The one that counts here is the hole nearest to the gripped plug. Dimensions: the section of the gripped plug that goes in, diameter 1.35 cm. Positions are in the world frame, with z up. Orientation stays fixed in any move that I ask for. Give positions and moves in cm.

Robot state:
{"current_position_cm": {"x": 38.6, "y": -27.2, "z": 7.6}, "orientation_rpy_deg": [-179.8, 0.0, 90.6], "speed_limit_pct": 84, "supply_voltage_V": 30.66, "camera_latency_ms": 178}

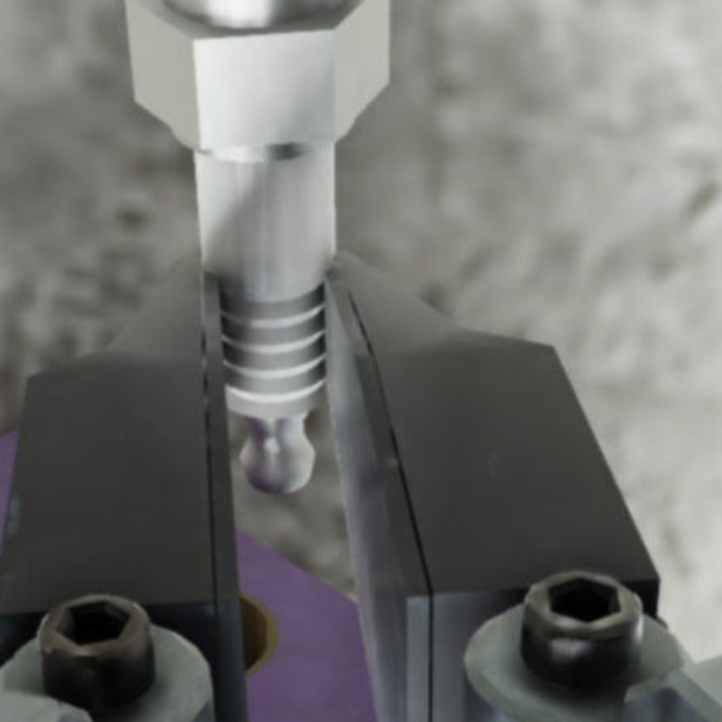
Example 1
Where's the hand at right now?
{"x": 38.6, "y": -27.2, "z": 7.6}

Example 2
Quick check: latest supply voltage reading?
30.66 V
